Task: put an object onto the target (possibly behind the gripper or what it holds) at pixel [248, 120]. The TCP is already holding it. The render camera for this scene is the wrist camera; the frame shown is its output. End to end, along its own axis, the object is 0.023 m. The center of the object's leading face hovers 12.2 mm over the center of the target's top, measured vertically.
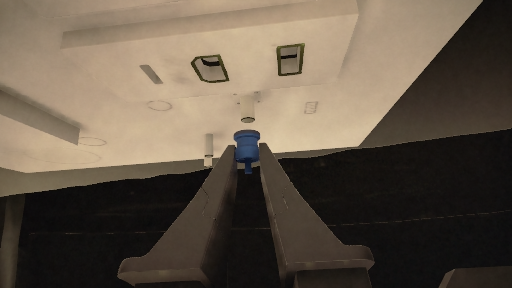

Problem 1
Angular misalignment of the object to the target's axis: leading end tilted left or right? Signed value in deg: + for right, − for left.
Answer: 0.3
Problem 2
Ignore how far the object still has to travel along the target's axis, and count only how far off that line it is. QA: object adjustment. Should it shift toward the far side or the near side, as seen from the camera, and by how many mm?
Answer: Far side, 11.0 mm
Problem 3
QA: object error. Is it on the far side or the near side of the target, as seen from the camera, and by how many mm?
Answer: Near side, 11.0 mm
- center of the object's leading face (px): (246, 133)
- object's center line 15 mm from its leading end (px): (247, 159)
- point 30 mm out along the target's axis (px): (250, 169)
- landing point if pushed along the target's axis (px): (245, 113)
